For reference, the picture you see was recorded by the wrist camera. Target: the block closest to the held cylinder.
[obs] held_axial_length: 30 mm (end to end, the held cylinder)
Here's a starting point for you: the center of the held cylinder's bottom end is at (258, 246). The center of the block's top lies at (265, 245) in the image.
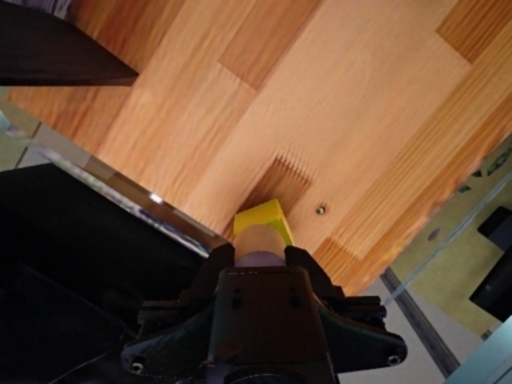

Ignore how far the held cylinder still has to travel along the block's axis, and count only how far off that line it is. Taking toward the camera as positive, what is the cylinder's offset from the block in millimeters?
2.3 mm
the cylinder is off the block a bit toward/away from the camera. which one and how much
toward, 2.3 mm
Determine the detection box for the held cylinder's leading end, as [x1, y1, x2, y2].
[233, 223, 284, 269]
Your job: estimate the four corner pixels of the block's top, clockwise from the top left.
(232, 234), (280, 215), (297, 255), (251, 273)
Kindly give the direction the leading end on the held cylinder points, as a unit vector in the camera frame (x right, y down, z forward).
[-0.01, -0.35, 0.94]
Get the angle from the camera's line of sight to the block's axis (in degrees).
27 deg
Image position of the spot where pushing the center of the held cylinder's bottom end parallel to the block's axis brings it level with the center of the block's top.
(258, 242)
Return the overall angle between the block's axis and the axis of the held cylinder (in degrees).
2 deg
